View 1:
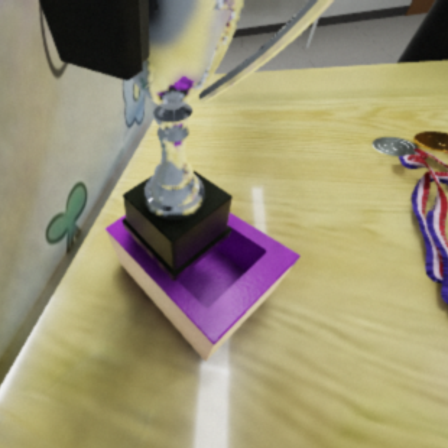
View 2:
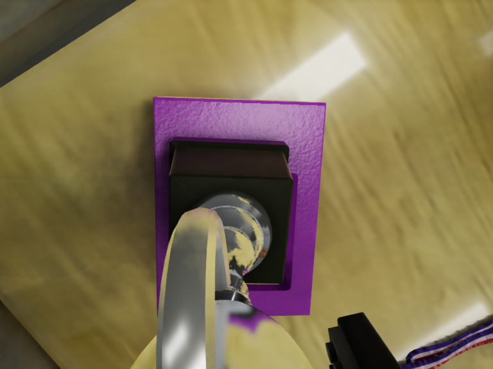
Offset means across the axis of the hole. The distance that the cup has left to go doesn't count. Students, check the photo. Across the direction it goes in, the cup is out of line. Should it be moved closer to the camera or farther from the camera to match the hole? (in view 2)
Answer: Farther

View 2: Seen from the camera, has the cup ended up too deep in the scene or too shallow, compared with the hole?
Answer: Too shallow

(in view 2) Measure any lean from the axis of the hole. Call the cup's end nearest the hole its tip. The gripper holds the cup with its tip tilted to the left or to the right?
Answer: The tip is tilted to the right.

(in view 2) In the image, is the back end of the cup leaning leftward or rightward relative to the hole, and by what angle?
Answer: Leftward, 2°

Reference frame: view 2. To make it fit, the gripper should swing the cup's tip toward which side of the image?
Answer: Left

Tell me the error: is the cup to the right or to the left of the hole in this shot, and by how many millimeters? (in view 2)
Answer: To the left, 1.7 millimeters

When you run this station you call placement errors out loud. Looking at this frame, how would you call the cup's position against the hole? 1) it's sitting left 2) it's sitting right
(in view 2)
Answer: 1

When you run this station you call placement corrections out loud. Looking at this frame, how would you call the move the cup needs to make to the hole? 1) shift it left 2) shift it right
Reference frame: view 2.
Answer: 2

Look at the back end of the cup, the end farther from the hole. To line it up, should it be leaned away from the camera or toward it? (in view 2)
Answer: Toward it

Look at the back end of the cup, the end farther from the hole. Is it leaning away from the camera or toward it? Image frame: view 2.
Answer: Away
